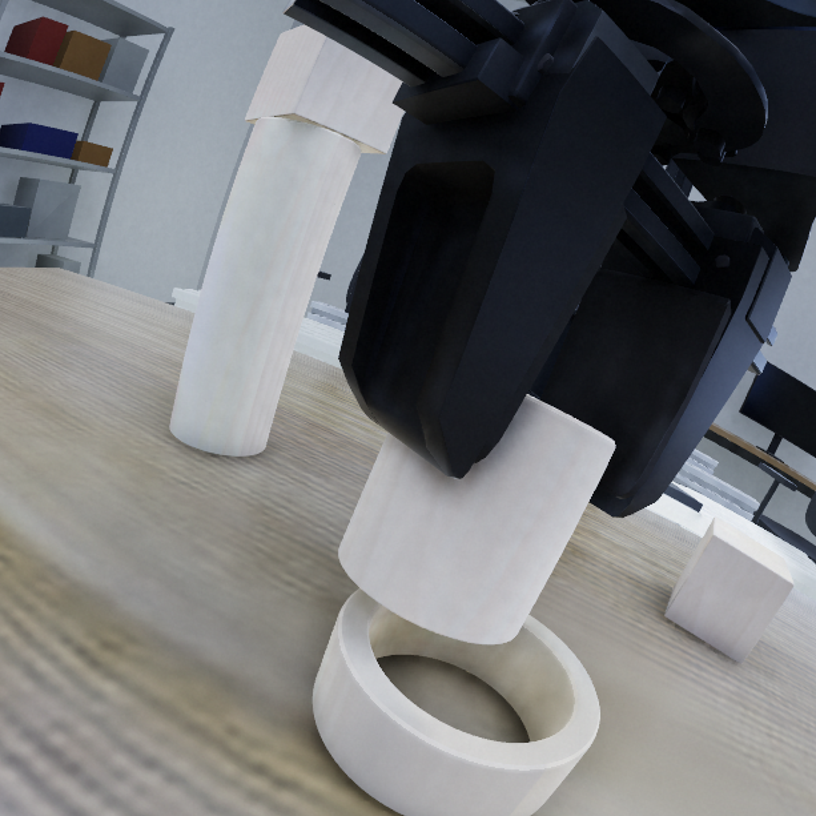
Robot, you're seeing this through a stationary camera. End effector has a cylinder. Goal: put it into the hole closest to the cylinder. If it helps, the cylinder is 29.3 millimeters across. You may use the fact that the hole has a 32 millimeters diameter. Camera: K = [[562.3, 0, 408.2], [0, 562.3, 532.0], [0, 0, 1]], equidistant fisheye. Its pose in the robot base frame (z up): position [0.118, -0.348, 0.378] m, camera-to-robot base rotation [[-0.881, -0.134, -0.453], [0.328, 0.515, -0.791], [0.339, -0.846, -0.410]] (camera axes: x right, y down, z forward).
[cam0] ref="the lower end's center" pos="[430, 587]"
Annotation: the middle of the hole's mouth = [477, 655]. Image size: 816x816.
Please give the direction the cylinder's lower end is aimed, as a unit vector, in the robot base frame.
[0.11, 0.10, -0.99]
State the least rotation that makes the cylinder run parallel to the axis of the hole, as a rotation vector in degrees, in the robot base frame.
[-6, 6, 0]
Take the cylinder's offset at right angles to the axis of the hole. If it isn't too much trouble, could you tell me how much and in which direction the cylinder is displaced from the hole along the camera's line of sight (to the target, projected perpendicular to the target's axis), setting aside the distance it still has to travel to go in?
3.8 mm away from the camera
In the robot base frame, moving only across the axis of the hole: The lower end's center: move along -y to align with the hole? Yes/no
No
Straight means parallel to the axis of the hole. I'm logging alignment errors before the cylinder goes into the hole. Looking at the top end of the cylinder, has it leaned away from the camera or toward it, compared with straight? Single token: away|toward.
away
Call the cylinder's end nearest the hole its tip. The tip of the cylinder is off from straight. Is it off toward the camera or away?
toward
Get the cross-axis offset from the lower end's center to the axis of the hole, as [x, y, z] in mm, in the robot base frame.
[-6.0, 9.7, 0.0]
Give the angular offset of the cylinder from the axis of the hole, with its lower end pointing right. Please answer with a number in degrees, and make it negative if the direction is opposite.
-1
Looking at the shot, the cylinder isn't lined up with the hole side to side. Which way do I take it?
Right
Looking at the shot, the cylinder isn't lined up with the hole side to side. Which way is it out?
Left
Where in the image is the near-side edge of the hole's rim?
[451, 724]
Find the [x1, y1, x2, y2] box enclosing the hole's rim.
[370, 589, 576, 740]
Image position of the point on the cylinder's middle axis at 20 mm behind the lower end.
[489, 465]
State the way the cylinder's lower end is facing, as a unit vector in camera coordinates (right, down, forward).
[-0.40, 0.87, 0.28]
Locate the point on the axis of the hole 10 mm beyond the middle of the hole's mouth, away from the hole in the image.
[506, 601]
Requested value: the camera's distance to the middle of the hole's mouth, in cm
8.3 cm
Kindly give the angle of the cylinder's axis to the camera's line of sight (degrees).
70°
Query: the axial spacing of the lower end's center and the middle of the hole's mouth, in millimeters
4.8 mm
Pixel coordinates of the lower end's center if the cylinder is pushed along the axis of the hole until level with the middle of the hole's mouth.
[418, 612]
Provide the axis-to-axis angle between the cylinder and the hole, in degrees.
8°
